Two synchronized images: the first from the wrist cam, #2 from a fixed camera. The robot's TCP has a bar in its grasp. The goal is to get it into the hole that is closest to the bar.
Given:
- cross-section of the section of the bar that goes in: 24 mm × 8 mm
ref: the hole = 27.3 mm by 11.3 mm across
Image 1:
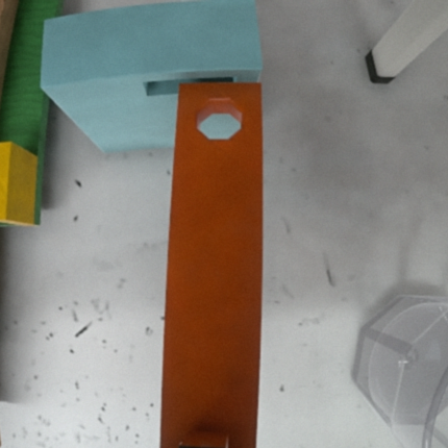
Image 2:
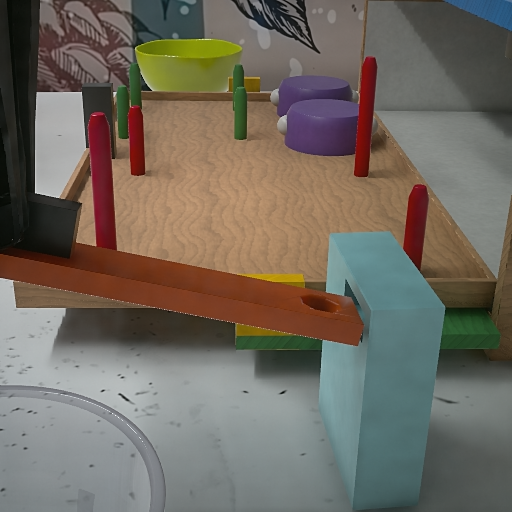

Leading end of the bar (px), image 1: (220, 89)
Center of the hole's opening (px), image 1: (190, 86)
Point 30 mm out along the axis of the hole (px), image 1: (195, 181)
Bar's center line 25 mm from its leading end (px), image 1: (218, 162)
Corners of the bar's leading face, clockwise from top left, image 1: (178, 82), (261, 82), (260, 97), (182, 97)
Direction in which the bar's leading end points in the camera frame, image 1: [0.04, -0.99, 0.11]
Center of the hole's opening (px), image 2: (353, 309)
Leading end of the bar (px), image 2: (354, 321)
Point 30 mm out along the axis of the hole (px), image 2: (268, 313)
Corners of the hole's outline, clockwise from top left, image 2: (345, 278), (364, 314), (362, 343), (343, 305)
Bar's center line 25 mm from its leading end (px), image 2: (283, 307)
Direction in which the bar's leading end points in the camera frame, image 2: [0.97, 0.20, 0.13]
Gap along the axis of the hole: 1.8 mm
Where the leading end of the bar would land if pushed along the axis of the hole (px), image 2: (360, 320)
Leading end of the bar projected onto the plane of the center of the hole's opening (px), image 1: (220, 84)
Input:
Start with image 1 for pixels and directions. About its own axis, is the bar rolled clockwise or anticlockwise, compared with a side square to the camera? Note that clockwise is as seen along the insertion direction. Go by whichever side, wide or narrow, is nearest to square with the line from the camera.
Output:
Anticlockwise
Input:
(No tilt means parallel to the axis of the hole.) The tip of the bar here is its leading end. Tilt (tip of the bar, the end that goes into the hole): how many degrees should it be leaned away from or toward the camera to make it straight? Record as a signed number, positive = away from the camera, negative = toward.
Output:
-13°
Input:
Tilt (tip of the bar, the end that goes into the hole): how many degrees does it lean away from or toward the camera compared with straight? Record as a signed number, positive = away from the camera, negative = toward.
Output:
13°
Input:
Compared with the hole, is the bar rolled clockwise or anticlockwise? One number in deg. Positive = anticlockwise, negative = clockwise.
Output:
5
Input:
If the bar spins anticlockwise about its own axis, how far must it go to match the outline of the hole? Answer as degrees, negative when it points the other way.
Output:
-5
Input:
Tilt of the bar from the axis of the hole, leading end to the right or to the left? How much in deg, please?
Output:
5 degrees right
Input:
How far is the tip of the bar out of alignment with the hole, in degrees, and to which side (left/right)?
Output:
5 degrees, right
